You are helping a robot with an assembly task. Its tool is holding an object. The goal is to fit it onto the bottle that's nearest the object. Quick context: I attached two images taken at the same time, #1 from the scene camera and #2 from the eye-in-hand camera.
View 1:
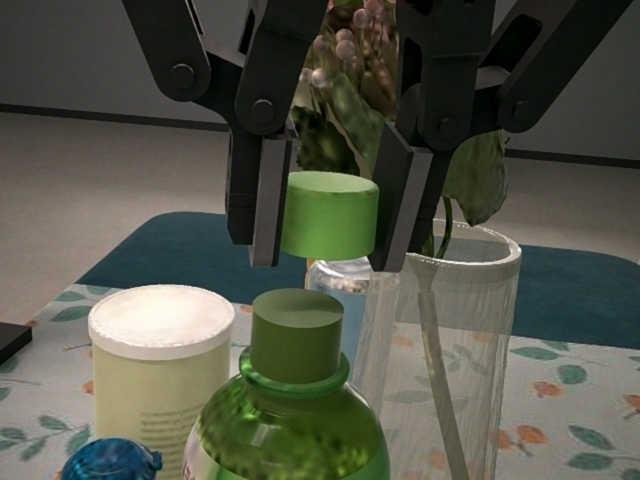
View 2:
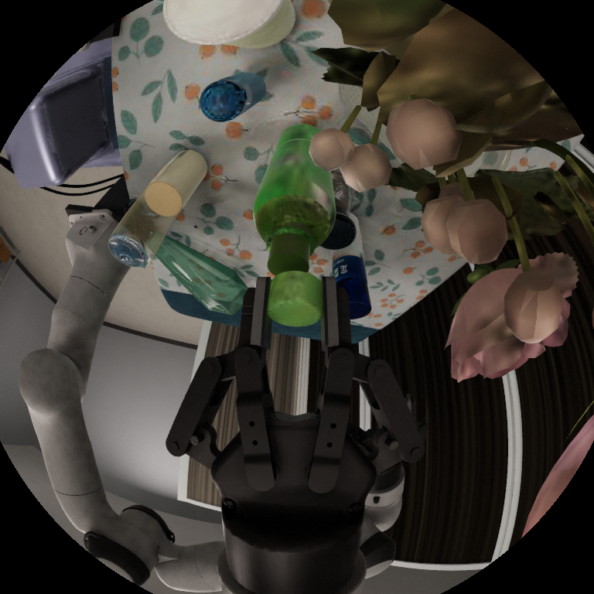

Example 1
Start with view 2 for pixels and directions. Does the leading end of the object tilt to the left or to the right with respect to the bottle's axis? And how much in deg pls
0 degrees

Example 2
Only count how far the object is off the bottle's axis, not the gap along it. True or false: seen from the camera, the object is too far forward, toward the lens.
True

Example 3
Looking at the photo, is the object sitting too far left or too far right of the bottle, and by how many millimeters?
Too far right, 6.0 mm

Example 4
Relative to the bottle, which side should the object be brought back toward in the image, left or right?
Left
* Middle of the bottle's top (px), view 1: (298, 306)
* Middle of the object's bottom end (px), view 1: (322, 243)
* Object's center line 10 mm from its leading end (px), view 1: (325, 209)
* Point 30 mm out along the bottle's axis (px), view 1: (305, 204)
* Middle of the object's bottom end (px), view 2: (296, 287)
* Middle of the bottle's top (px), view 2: (288, 267)
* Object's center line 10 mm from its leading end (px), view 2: (295, 302)
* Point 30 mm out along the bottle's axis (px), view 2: (283, 310)
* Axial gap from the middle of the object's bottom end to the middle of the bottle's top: 1.74 cm
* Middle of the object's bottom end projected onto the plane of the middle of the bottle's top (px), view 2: (298, 263)
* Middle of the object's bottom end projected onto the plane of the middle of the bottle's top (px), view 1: (317, 299)

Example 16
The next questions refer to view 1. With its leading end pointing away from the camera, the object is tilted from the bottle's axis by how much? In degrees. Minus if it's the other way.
-1
